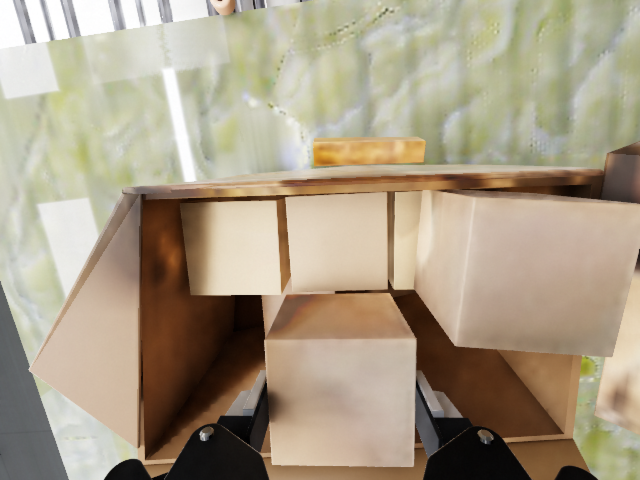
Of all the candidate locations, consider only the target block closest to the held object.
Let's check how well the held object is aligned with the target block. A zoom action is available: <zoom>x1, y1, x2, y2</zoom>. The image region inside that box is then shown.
<zoom>180, 190, 470, 480</zoom>
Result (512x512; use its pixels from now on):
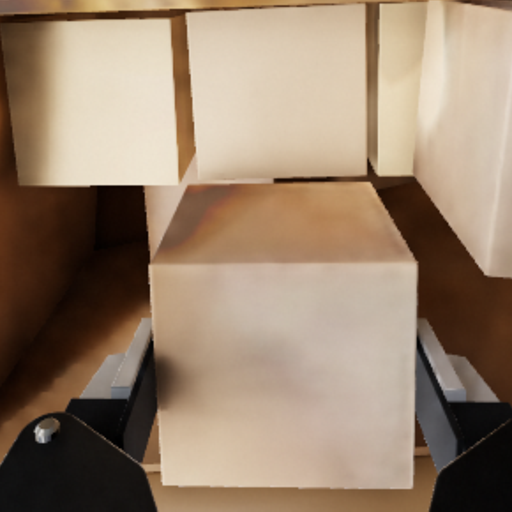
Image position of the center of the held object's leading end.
(279, 264)
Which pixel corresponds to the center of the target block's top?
(209, 205)
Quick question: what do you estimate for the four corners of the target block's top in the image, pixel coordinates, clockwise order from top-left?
(139, 147), (273, 144), (277, 262), (149, 263)
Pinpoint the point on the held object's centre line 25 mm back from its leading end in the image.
(281, 306)
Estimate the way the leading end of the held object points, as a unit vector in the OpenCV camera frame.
[0.04, -0.15, 0.99]
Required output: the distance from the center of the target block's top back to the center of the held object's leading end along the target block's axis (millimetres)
50.4
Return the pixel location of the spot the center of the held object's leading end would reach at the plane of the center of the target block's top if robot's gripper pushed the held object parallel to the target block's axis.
(279, 202)
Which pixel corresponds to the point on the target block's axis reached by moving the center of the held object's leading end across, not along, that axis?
(190, 267)
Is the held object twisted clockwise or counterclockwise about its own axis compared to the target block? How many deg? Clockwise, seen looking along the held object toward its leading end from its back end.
0.6° clockwise
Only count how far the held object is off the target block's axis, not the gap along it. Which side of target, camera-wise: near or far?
Near.
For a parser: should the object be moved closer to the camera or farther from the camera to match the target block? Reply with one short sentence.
It should be moved farther from the camera.
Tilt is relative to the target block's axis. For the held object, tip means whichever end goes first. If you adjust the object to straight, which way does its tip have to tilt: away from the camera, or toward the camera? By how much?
Toward the camera, 2.8 degrees
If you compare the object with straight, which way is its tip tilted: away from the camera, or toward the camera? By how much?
Away from the camera, 2.8 degrees
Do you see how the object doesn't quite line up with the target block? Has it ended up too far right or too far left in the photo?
It's ended up too far right.
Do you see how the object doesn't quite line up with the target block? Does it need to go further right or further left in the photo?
It needs to go further left.
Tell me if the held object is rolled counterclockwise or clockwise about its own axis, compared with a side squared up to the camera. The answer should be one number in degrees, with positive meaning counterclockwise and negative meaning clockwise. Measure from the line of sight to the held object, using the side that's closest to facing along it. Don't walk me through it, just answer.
-0.9
